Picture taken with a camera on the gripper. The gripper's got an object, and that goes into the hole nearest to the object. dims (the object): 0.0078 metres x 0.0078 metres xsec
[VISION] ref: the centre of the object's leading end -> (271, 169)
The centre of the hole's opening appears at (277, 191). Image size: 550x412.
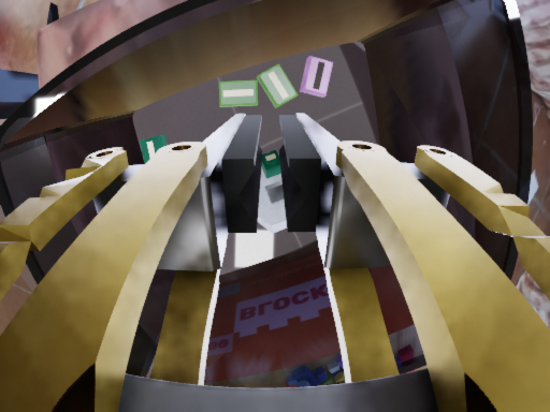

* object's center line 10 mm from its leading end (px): (270, 159)
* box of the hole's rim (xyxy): [264, 179, 289, 203]
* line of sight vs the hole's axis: 20°
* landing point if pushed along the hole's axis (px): (272, 189)
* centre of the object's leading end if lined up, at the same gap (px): (276, 171)
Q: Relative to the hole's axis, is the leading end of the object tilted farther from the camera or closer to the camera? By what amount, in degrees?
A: closer, 1°
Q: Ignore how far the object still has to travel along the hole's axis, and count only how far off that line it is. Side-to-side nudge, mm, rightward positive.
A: 2.4 mm
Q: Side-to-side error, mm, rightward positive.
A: -2.4 mm
